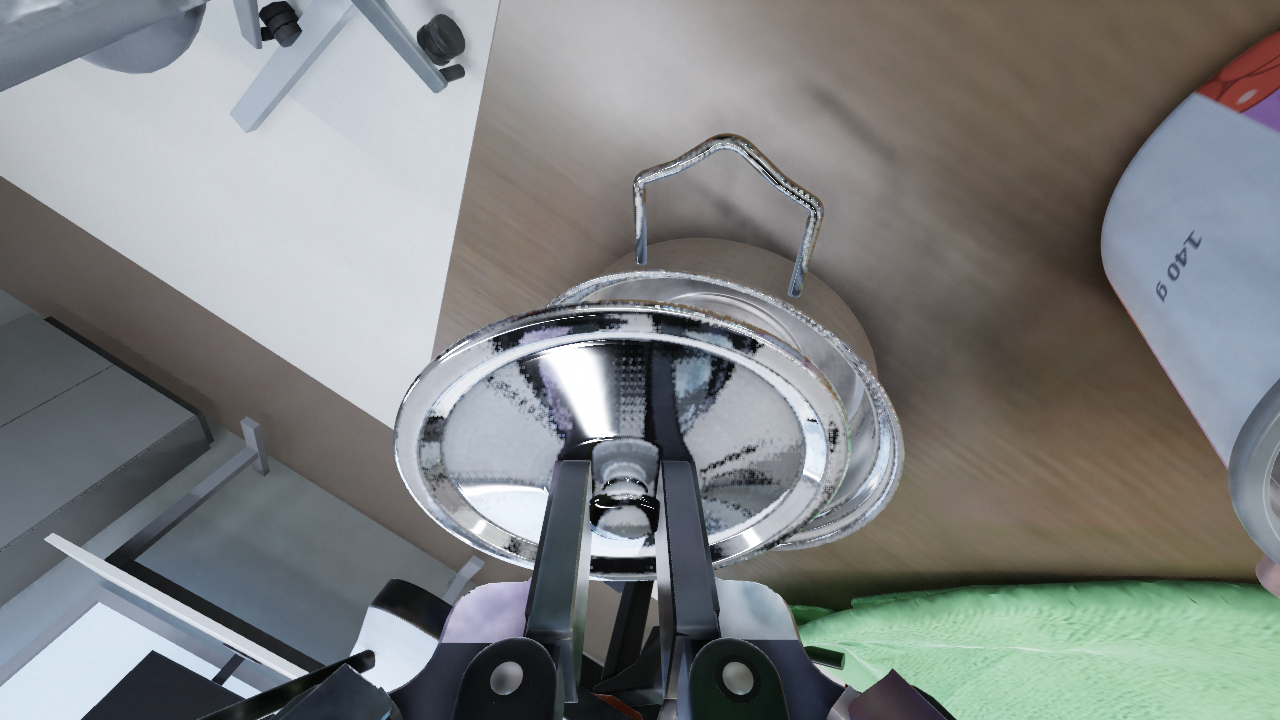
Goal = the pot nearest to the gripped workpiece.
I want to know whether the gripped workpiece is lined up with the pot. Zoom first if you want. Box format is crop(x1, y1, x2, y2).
crop(250, 10, 960, 720)
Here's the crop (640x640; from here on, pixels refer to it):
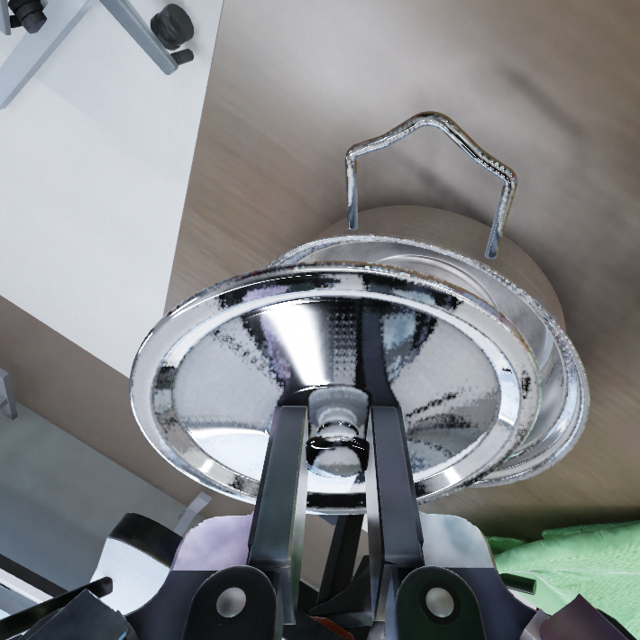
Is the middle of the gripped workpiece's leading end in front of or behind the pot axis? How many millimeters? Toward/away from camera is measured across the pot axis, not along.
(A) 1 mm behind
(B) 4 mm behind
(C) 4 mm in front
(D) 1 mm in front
C
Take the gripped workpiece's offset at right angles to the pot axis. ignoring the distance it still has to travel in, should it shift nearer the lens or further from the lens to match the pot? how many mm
further from the lens, 4 mm
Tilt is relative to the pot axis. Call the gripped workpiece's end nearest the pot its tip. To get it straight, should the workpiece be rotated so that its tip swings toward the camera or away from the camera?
Toward the camera
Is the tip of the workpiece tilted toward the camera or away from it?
away
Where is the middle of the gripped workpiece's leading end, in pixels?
(338, 417)
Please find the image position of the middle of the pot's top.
(393, 387)
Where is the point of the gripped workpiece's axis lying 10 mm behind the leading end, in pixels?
(337, 452)
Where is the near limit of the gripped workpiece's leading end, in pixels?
(378, 288)
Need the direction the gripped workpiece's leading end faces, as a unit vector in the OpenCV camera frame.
[-0.01, -0.66, 0.75]
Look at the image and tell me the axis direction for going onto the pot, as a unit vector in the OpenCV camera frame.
[0.36, -0.62, 0.70]
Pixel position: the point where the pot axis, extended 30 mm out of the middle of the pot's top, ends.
(357, 478)
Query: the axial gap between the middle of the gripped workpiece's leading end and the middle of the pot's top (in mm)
20
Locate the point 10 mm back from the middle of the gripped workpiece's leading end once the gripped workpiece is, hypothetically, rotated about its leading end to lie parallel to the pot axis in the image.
(322, 450)
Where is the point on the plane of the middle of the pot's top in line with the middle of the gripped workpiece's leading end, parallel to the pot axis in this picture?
(363, 363)
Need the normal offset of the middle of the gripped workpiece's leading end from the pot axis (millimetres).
11
